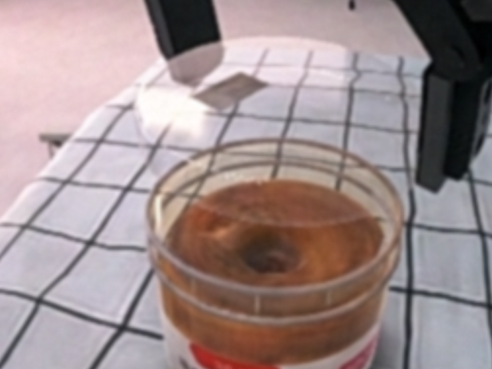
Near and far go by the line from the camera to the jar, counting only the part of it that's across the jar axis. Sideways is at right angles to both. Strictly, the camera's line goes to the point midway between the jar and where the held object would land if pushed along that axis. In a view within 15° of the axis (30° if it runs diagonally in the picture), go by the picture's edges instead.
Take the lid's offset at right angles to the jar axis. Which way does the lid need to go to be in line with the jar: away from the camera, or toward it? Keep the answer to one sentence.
It needs to go toward the camera.

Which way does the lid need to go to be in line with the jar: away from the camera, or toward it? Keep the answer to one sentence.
It needs to go toward the camera.

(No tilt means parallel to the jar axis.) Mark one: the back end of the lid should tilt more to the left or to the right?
left

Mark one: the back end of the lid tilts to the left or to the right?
right

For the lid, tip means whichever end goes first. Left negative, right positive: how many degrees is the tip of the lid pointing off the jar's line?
-3°

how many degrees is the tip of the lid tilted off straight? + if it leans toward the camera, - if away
-5°

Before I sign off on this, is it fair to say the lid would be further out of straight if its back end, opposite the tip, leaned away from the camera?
No

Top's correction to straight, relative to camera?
5° away from the camera.

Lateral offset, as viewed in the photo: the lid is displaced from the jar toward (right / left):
Right

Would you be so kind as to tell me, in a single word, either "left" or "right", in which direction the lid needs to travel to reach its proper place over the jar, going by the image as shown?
left
